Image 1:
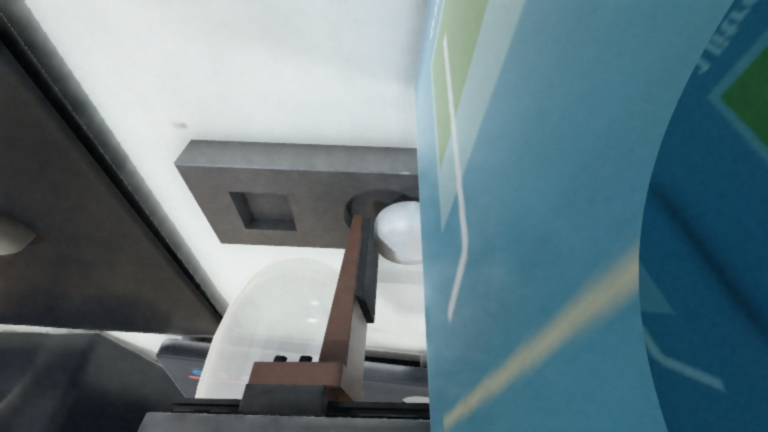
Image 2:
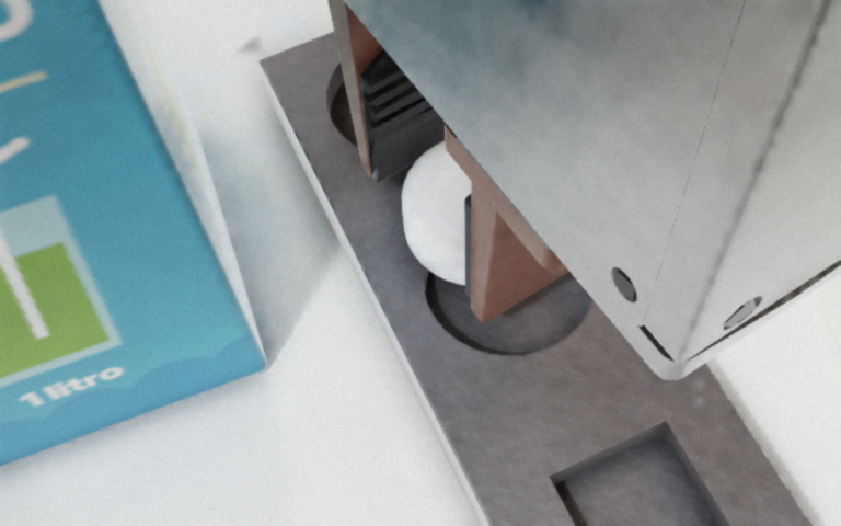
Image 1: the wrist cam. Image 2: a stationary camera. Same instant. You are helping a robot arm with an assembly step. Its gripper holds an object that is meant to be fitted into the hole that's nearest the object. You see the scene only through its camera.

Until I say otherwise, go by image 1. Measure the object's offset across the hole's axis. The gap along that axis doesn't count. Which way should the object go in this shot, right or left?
It should go left.

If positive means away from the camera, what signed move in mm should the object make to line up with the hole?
+0.9 mm

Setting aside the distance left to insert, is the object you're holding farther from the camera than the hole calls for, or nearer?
Nearer

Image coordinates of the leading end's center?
[409, 225]

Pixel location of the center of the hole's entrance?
[382, 217]

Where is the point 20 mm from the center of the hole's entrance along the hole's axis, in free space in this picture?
[380, 252]

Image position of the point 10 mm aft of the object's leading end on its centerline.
[409, 242]

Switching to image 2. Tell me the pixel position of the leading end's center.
[477, 222]

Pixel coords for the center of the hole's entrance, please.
[509, 276]

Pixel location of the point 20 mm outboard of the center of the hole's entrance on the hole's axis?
[510, 228]

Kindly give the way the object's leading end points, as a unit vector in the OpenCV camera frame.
[0.06, 0.48, 0.88]

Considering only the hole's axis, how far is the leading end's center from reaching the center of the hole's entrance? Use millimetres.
5.0 mm

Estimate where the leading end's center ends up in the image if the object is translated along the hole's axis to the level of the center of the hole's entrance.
[478, 234]

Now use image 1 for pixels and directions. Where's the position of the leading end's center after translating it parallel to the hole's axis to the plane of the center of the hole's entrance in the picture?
[409, 216]

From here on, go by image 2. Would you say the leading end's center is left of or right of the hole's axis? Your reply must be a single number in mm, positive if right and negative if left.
-6.6

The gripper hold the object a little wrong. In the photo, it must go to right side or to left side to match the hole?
Right side
